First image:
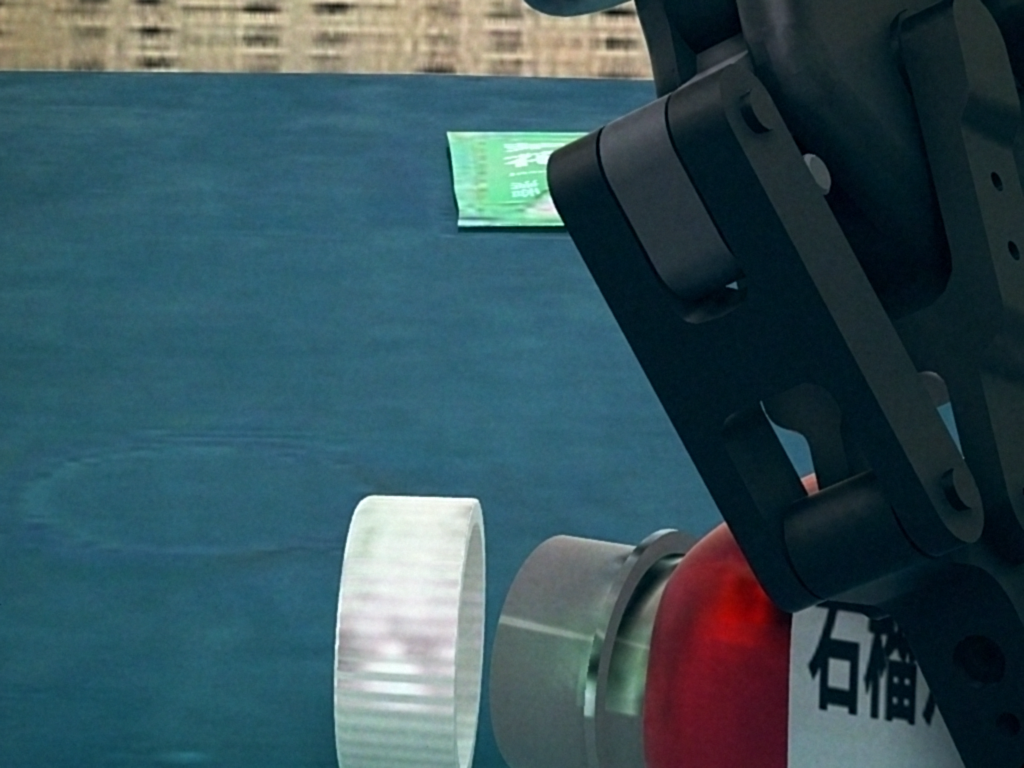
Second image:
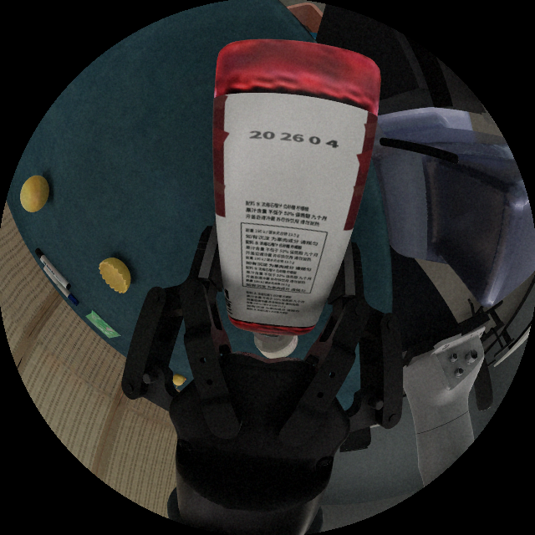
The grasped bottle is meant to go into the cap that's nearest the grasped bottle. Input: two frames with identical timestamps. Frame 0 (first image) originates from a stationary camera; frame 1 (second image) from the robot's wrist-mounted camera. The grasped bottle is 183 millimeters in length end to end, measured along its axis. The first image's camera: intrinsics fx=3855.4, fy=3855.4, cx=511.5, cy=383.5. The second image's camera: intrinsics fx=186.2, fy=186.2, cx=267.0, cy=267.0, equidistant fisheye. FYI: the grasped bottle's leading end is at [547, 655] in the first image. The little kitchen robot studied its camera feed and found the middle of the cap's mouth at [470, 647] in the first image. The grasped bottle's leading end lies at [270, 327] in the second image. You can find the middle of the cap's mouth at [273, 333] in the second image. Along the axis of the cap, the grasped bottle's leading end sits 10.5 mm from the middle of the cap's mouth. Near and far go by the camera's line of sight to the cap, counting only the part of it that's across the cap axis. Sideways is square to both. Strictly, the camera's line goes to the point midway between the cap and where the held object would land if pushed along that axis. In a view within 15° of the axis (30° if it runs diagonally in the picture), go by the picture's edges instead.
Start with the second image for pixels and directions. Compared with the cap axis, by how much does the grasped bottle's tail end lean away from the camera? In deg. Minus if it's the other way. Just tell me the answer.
-13
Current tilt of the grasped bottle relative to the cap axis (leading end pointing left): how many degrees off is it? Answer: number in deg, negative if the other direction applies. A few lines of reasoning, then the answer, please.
Leading end at [270, 327]
50 mm back along its center line: [275, 288]
If it were straight, that would be at [248, 287]
The difference has a component of 23.2 px right
At about 1.41 px/mm, that's 23.2 / 1.41 = 16.5 mm
Its tail end leans asin(16.5 / 50) = 19° that way, so its leading end points left
Answer: 19
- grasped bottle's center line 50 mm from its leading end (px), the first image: [889, 713]
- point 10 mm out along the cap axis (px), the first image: [543, 651]
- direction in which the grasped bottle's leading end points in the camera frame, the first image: [-0.88, -0.12, 0.46]
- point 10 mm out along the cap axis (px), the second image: [270, 328]
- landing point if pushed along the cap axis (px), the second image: [273, 333]
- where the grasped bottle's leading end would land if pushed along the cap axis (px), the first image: [470, 651]
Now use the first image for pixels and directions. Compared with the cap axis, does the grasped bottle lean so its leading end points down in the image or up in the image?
up
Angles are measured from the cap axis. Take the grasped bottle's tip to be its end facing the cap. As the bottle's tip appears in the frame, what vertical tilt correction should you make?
Tip tilted down
